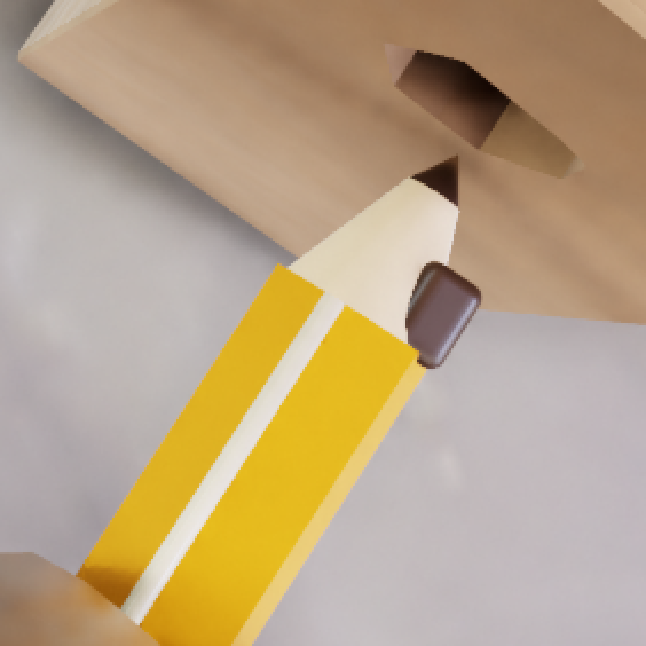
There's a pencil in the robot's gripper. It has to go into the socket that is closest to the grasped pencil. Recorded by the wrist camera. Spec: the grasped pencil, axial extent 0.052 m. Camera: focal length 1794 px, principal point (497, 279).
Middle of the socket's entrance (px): (478, 112)
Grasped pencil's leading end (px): (458, 154)
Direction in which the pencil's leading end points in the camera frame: [0.53, -0.84, 0.09]
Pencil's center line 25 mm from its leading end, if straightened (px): (198, 563)
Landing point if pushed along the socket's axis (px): (458, 154)
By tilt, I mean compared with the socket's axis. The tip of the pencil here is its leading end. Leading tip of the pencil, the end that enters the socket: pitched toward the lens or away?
Toward the lens
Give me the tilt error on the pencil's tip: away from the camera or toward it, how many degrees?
Toward the camera, 7°
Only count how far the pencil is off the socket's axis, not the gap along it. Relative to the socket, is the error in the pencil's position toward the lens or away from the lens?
Away from the lens
